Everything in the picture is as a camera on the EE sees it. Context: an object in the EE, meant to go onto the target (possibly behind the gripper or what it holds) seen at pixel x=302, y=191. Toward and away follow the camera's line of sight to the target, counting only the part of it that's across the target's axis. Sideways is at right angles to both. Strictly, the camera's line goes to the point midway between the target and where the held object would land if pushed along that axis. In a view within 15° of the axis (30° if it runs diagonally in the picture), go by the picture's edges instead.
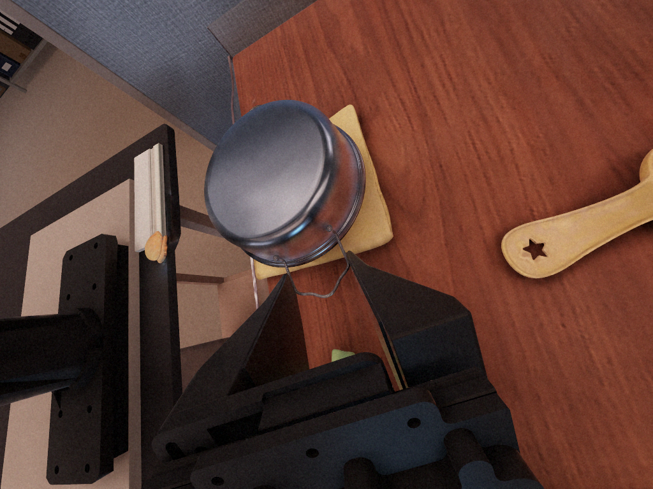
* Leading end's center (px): (290, 190)
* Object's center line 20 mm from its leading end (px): (272, 177)
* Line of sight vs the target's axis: 35.6 degrees
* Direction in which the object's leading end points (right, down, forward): [0.37, 0.20, 0.91]
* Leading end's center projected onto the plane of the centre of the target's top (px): (304, 201)

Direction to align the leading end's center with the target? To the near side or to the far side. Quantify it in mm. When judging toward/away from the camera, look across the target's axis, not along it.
6.3 mm to the far side

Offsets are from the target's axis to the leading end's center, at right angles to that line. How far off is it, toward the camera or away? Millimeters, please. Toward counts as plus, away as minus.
+6.3 mm

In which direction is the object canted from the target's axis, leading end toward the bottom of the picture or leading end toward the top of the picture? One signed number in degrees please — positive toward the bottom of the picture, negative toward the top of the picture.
0.6
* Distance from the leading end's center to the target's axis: 7.9 mm
